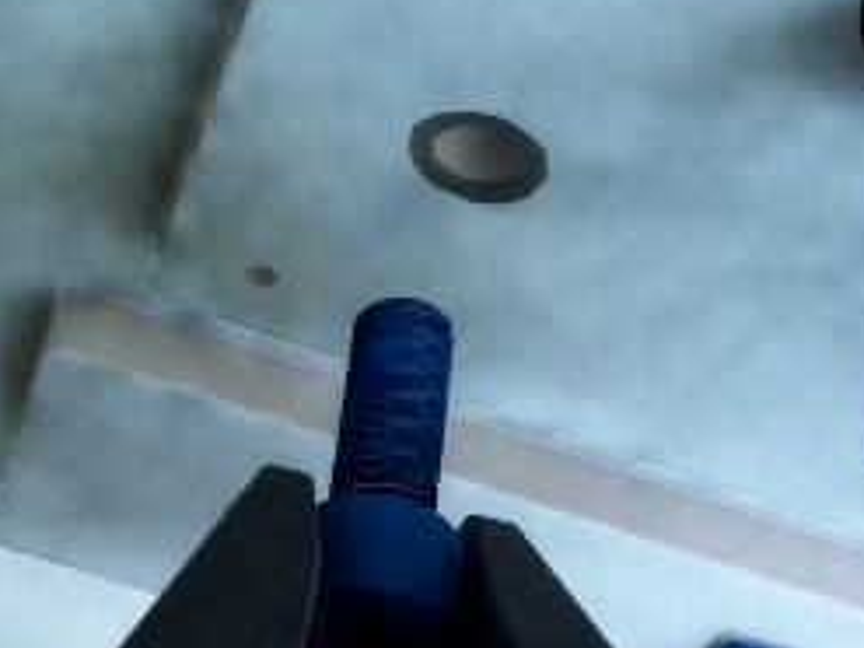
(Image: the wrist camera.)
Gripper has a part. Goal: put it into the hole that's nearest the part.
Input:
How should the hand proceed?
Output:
Tilt the part's tail end 5° to the left and 5° away from the viewer, pivoting on its leading end. Move the part 2.7 mm to the right and 4.0 mm away from the viewer. Then guide it straight in.
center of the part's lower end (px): [404, 330]
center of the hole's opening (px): [478, 158]
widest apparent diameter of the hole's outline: 97 px
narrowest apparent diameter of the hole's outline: 61 px
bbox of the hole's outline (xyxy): [430, 126, 526, 189]
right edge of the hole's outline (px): [525, 169]
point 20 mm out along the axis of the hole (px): [435, 338]
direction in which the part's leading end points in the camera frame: [0.05, -0.68, 0.73]
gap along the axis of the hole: 22.6 mm
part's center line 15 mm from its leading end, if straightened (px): [364, 489]
